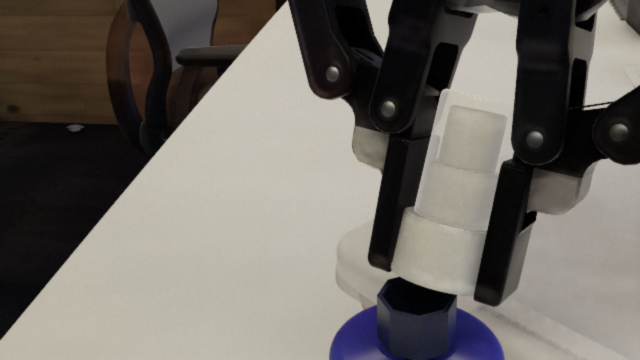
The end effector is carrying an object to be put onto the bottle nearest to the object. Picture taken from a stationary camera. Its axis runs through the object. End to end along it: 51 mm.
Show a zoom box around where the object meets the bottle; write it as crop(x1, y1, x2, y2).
crop(280, 10, 600, 330)
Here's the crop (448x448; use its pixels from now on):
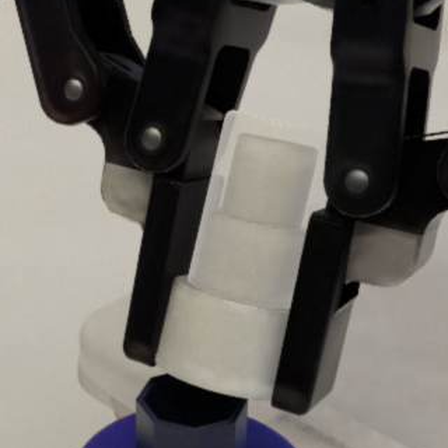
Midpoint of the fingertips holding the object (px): (226,377)
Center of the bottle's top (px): (191,398)
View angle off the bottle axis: 55.6°
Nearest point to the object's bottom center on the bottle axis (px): (191,375)
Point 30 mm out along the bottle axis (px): (192,265)
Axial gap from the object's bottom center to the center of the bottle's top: 5 mm
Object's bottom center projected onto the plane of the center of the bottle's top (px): (223,399)
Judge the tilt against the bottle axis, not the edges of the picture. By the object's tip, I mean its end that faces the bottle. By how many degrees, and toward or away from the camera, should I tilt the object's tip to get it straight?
18.9 degrees, away from the camera.
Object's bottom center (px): (223,376)
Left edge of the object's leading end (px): (154,360)
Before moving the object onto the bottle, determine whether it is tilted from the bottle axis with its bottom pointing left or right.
Left
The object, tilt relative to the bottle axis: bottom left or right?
Left
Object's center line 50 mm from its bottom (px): (282,126)
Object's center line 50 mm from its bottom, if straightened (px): (230,137)
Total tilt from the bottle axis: 22.0°
